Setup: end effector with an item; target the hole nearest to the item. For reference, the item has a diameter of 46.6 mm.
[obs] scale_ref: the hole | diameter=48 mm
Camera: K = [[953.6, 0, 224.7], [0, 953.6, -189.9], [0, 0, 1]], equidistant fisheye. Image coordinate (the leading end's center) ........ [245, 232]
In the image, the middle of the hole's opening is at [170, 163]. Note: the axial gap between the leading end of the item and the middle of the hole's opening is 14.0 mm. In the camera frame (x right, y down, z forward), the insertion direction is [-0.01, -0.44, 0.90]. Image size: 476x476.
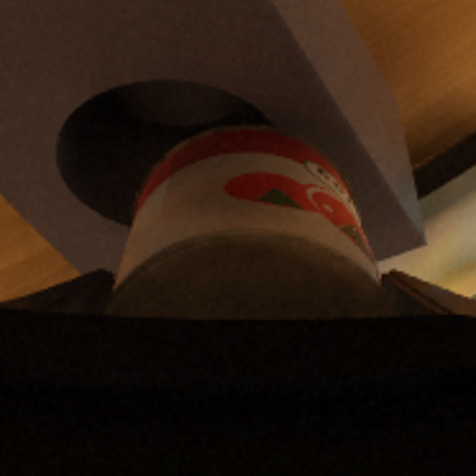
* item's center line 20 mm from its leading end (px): [246, 272]
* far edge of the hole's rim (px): [172, 233]
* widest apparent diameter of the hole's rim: 230 px
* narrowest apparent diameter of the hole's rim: 152 px
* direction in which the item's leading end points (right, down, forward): [0.01, 0.06, 1.00]
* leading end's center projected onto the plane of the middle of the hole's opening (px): [243, 181]
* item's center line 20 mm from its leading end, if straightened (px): [247, 312]
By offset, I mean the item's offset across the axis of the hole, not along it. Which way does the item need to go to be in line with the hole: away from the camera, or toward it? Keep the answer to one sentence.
It needs to go toward the camera.
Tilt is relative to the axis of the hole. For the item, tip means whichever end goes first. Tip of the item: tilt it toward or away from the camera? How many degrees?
Toward, 30°
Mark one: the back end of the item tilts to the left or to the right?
left
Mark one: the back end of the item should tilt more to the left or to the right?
right
